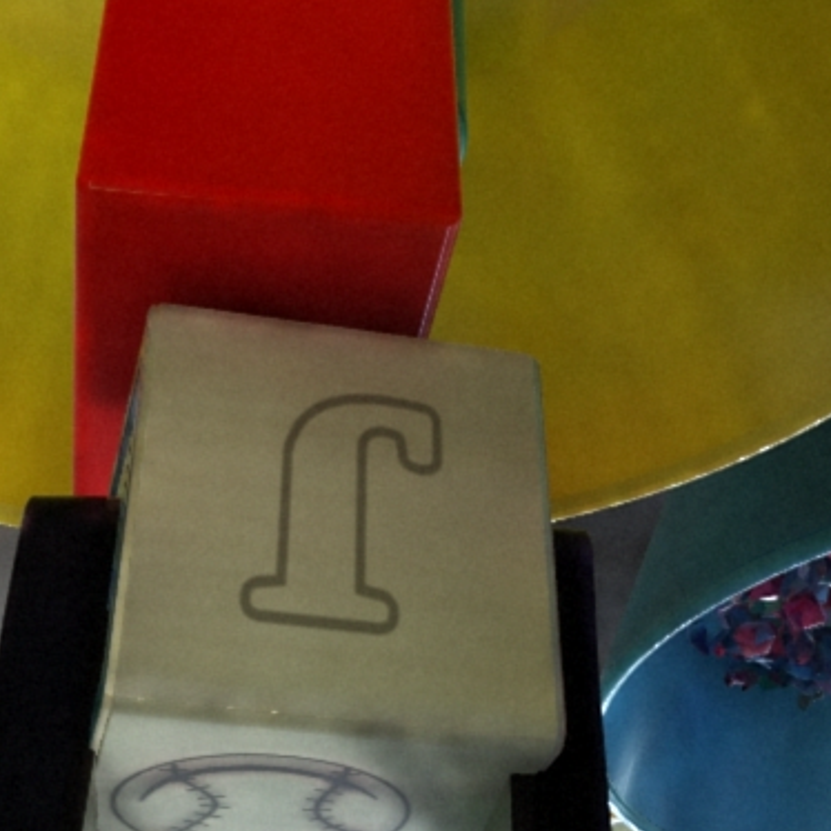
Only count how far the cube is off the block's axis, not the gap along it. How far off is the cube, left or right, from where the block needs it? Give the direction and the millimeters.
6.1 mm right
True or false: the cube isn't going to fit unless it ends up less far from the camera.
False
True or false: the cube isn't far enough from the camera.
True
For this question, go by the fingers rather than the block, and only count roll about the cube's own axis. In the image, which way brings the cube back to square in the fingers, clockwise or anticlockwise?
anticlockwise
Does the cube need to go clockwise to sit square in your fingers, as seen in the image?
No
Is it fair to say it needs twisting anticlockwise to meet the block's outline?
Yes
